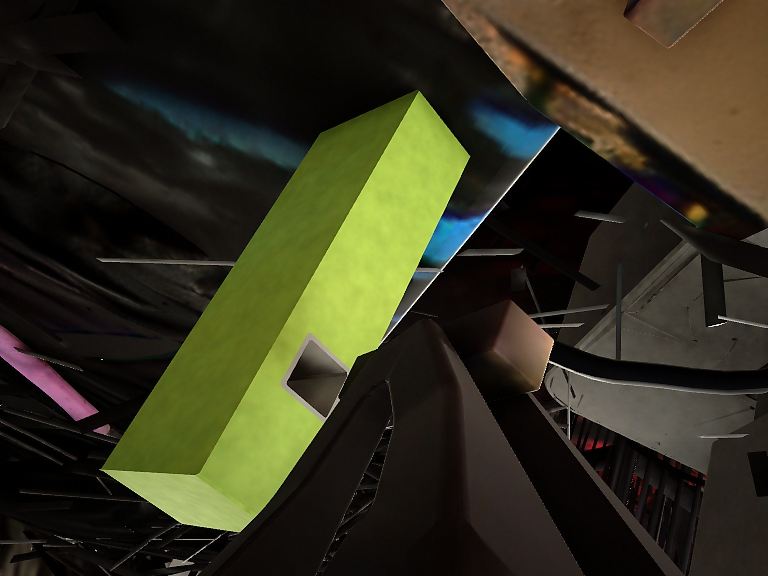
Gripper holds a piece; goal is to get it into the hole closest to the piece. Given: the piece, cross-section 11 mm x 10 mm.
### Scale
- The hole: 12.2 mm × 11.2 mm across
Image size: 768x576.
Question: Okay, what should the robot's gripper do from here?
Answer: Tilt the piece's tail end 8° toward the bottom of the picture and 5° further from the camera, pivoting on its leading end. Shift the piece 0.35 cm toward the top of the picture. Then guide it straight in.

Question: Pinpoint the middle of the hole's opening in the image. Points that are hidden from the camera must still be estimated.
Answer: (318, 378)

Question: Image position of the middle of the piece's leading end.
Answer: (367, 392)

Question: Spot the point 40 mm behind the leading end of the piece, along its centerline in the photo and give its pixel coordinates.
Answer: (524, 343)

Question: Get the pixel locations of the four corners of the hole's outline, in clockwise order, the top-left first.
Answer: (310, 338), (348, 373), (326, 418), (285, 384)

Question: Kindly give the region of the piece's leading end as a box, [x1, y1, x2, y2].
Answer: [335, 355, 397, 431]

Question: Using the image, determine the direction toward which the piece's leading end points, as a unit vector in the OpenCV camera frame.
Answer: [-0.61, 0.29, 0.74]

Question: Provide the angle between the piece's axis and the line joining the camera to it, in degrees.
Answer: 38°

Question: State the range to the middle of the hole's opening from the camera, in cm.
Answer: 15.7 cm

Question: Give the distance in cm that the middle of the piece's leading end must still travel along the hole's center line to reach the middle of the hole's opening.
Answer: 1.39 cm

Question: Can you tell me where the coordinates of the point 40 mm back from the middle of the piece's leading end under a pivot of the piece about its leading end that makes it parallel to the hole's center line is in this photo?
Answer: (545, 381)

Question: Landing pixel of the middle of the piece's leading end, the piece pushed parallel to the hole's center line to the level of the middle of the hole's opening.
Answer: (320, 395)
